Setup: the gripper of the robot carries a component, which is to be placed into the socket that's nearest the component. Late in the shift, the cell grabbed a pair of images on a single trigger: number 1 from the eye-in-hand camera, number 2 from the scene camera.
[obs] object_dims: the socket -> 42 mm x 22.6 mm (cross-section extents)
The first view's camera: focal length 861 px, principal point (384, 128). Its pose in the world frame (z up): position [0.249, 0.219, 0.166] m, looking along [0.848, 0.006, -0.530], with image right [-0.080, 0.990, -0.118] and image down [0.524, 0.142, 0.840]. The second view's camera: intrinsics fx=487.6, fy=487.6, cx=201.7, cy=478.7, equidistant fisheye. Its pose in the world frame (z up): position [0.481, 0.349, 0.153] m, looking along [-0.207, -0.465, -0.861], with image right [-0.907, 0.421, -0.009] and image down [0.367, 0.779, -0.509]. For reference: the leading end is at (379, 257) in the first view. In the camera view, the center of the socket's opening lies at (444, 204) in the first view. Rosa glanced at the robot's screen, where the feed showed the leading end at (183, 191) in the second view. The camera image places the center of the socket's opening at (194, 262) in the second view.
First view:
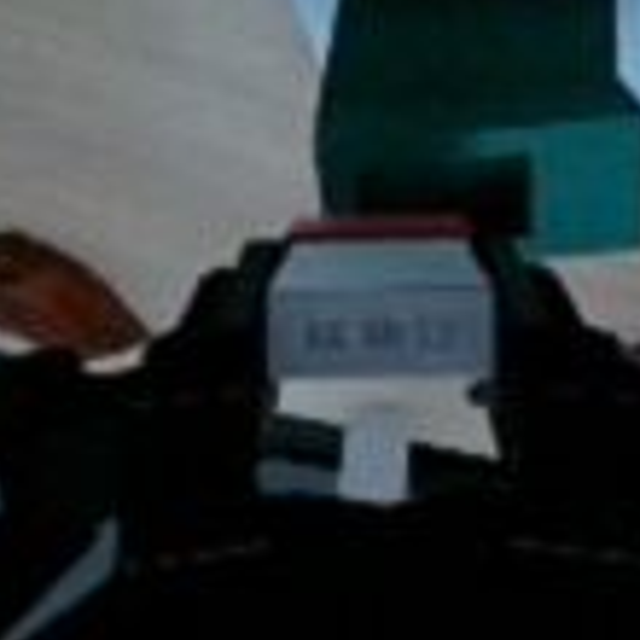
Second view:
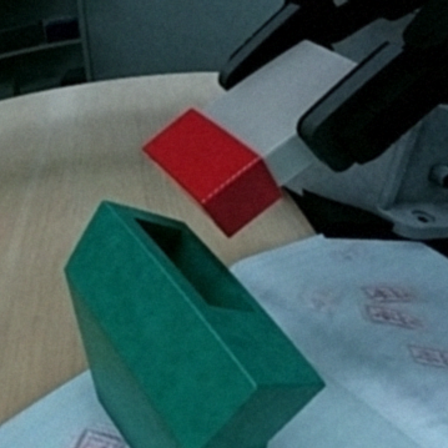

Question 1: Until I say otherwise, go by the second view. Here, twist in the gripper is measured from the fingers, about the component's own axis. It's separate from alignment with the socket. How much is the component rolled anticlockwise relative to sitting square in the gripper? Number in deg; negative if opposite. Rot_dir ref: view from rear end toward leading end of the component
0

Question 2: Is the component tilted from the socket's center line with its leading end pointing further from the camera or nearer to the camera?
nearer

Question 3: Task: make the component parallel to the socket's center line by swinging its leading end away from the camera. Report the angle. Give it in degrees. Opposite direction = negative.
15

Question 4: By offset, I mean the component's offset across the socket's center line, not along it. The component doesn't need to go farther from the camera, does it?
No, it doesn't.

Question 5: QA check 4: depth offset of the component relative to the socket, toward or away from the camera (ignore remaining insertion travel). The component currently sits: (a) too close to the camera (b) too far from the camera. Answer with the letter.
b

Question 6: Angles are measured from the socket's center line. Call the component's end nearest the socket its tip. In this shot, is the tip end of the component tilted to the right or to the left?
It's tilted to the left.

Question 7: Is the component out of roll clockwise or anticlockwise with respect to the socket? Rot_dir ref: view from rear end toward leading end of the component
clockwise

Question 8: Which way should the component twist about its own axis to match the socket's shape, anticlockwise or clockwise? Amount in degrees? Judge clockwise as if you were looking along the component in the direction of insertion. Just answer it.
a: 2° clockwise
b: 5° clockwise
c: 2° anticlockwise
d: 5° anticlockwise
d

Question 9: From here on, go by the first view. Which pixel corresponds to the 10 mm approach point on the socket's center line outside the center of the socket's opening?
(448, 224)

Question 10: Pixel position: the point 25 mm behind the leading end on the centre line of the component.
(379, 280)

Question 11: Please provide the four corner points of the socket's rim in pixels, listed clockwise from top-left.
(352, 169), (531, 153), (533, 237), (361, 253)

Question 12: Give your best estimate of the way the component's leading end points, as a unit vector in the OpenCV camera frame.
[-0.01, -0.03, 1.00]

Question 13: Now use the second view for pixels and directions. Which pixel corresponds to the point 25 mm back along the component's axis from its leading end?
(248, 139)

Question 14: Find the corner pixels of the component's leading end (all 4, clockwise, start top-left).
(140, 147), (201, 205), (229, 240), (169, 180)

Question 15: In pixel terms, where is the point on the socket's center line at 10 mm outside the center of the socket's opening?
(213, 236)

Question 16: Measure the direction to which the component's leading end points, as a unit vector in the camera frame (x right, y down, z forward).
[-0.75, 0.58, 0.31]

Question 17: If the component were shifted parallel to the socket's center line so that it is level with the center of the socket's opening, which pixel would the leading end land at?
(156, 229)

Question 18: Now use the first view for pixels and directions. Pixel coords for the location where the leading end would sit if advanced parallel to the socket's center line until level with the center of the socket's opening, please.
(377, 225)
